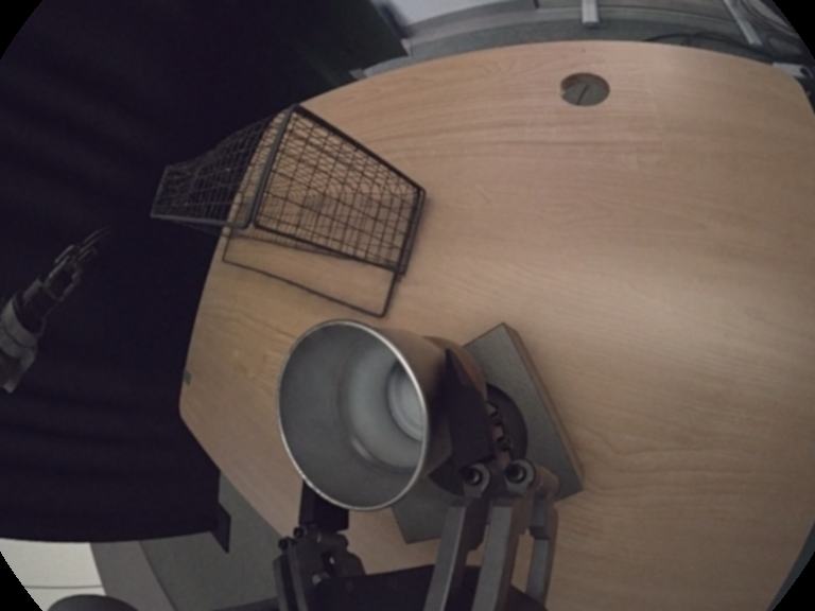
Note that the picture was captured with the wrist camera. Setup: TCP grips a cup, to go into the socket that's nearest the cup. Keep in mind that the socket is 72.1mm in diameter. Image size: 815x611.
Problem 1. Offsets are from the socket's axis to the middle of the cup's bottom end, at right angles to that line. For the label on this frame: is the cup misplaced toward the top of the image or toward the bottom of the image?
Top
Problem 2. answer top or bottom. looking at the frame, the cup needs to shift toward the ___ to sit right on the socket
bottom
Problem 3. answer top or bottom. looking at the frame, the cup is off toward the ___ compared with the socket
top
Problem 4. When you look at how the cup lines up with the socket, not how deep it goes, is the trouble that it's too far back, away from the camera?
Yes
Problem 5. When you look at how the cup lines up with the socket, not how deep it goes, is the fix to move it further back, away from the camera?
No
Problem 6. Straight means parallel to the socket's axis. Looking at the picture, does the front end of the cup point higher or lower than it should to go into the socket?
higher
